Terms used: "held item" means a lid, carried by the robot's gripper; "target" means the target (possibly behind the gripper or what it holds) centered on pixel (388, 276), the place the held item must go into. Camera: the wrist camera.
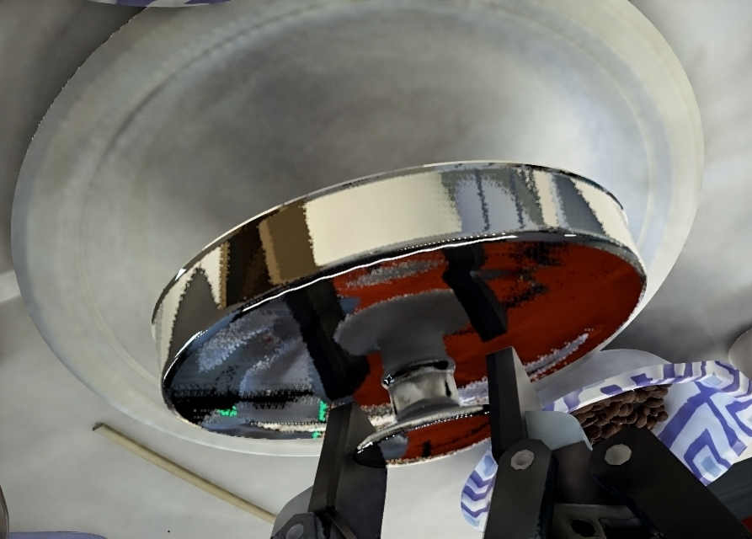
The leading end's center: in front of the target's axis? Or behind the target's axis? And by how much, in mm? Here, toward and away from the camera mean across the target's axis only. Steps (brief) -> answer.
Leading end at x=400, y=302, target at x=388, y=276
Gap along the axis ≈ 37.9 mm
Pushed straight in, it lands at x=375, y=216
Its miss has a component of 61.2 px toward the viewer
Scale that way ≈ 2.21 px/mm
Offset = 61.2 / 2.21 = 27.7 mm
Answer: In front, 27.7 mm

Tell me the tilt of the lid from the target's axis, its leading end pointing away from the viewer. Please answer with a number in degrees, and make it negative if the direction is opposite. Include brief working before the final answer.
If it were straight, the lid would be seen about 48° from end-on
It's seen about 66° from end-on
Its tail end leans 66 - 48 = 18° away from the viewer, so its leading end points toward the viewer
Answer: -18
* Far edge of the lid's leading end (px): x=422, y=371
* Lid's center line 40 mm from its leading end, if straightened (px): x=435, y=422
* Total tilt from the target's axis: 18°
